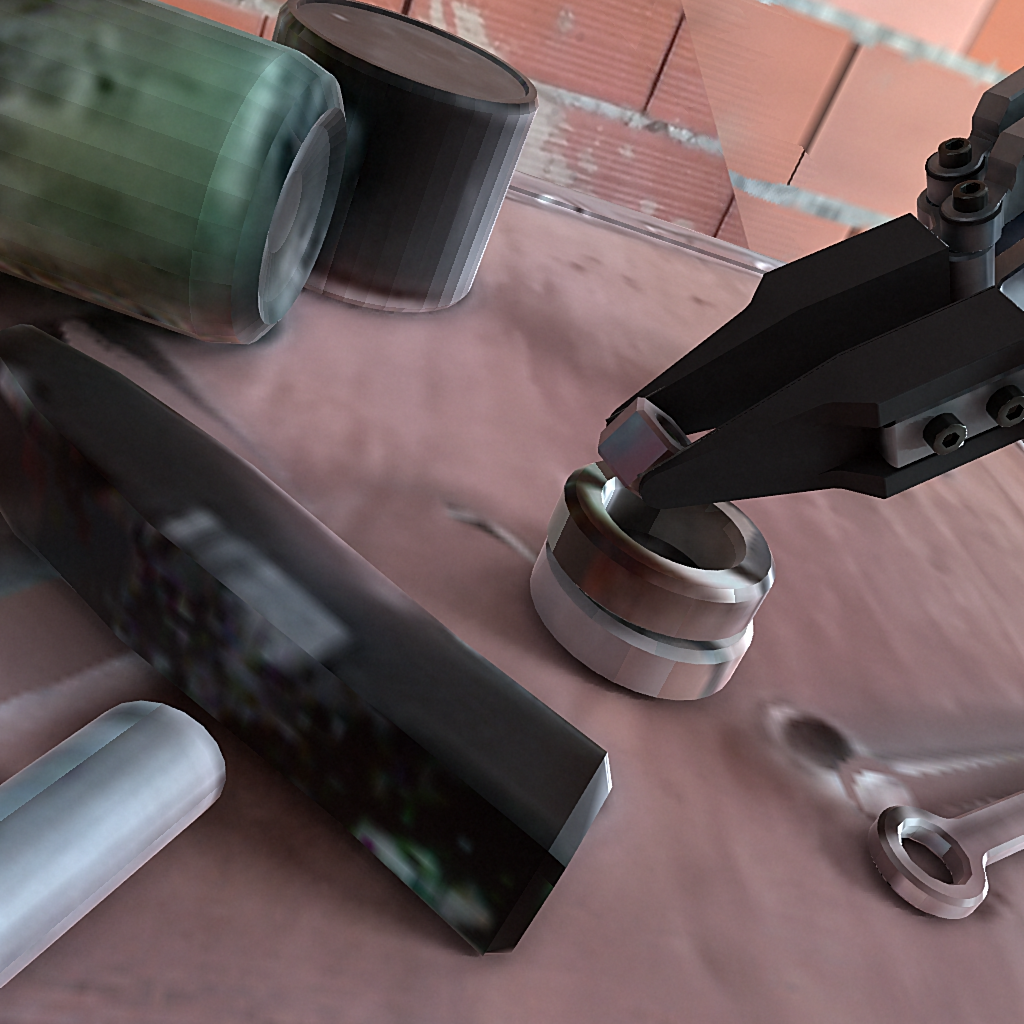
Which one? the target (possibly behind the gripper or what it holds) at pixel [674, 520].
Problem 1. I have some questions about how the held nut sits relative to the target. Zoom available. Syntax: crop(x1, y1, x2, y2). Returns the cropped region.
crop(420, 240, 870, 690)
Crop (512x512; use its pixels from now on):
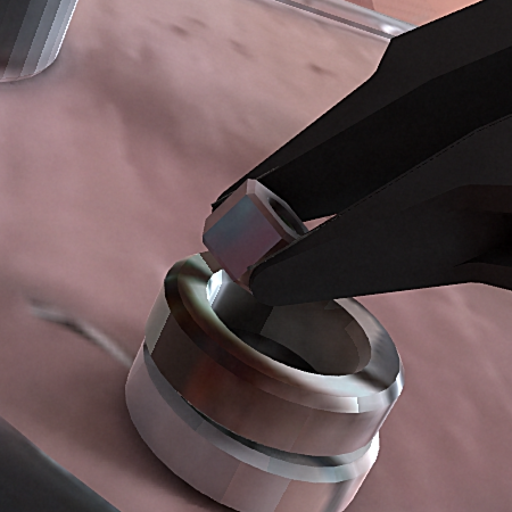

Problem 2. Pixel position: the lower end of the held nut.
(234, 264)

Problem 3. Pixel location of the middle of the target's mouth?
(289, 319)

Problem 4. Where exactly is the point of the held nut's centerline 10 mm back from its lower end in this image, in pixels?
(286, 216)

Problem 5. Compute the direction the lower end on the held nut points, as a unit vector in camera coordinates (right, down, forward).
[-0.68, 0.65, 0.34]

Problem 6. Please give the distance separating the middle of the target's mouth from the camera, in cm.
19.3 cm

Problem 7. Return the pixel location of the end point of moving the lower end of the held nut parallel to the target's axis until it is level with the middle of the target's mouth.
(217, 300)

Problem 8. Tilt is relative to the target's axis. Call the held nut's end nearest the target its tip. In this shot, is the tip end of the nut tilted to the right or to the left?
It's tilted to the left.

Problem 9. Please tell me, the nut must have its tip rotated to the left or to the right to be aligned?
To the right.

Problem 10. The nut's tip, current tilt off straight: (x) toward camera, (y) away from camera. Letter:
x

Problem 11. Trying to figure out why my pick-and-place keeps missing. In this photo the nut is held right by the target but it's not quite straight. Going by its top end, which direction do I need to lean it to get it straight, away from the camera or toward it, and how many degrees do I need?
Toward the camera, 12°

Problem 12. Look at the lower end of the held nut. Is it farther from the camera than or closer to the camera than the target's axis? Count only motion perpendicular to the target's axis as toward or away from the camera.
closer

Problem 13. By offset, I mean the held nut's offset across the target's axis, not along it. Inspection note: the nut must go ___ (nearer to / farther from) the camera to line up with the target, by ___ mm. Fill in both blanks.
Farther from, 4.6 mm

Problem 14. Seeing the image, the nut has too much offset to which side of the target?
The left
